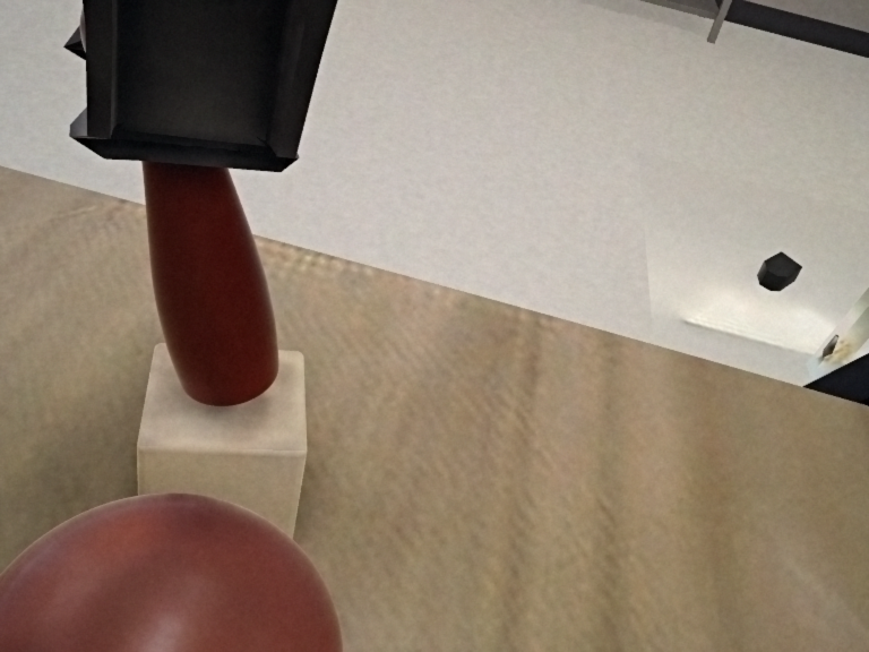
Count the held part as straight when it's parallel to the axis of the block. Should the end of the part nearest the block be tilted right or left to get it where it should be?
left

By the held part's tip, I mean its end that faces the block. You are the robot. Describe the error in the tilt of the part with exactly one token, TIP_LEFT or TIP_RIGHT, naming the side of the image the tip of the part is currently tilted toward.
TIP_RIGHT

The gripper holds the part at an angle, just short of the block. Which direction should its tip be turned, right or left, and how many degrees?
Left, 12 degrees

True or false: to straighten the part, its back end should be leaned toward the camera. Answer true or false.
false
